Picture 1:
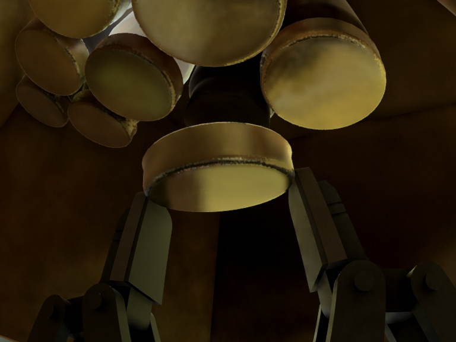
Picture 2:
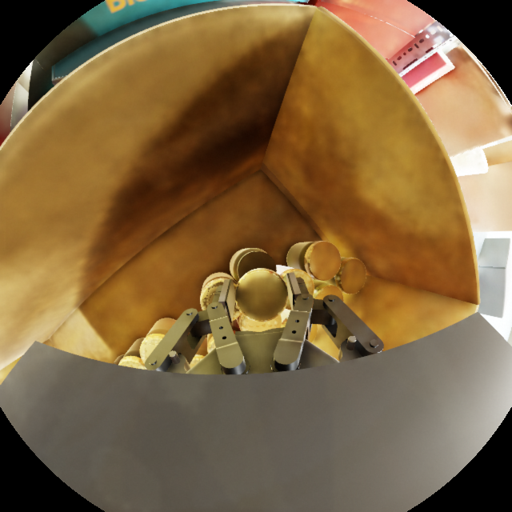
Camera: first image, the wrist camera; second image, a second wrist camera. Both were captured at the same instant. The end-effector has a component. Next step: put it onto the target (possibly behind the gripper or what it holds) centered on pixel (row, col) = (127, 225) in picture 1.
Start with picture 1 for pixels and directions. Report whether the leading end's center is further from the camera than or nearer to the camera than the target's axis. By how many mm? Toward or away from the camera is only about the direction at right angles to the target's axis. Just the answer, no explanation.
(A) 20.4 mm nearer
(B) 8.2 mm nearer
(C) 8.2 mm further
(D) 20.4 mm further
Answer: A
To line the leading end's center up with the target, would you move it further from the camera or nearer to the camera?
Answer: further
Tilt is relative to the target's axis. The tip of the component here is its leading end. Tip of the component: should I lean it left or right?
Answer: Right.
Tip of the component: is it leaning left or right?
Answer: Left.
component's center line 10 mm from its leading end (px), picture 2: (261, 296)
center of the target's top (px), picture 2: (258, 270)
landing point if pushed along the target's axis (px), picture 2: (254, 288)
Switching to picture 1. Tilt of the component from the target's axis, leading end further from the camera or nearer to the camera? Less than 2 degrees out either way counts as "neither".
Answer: neither
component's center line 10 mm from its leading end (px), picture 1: (220, 192)
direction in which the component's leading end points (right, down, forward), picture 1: [-0.10, -0.91, 0.40]
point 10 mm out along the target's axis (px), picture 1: (221, 143)
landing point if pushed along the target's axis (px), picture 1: (233, 99)
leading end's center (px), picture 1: (217, 165)
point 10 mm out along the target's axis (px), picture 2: (260, 271)
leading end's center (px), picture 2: (261, 294)
